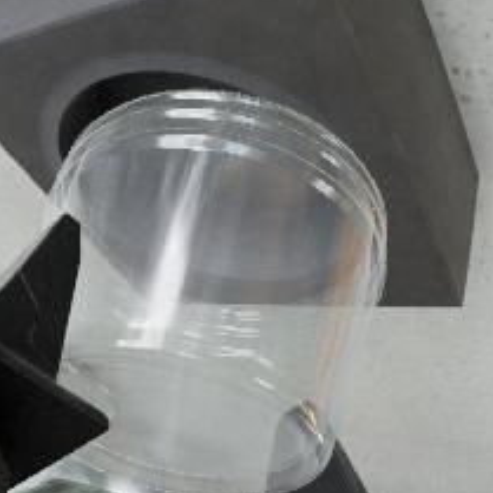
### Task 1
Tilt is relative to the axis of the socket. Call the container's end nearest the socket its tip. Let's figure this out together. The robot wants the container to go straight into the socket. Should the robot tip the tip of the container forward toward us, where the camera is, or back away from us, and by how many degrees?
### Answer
Forward toward us, 8.8 degrees.

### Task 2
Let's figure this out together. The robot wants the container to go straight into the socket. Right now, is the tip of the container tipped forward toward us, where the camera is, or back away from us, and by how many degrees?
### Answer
Back away from us, 8.8 degrees.

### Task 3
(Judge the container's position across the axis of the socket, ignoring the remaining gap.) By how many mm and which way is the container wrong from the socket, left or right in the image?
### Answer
7.2 mm right

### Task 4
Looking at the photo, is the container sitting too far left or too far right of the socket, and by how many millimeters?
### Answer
Too far right, 7.2 mm

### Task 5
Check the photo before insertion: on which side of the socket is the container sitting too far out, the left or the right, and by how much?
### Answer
The right, 7.2 mm

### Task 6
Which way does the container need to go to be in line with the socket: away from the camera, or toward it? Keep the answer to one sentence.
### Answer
It needs to go away from the camera.

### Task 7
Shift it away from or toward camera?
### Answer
Away

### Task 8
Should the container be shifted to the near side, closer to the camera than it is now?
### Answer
No

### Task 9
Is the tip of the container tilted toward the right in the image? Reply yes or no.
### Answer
no
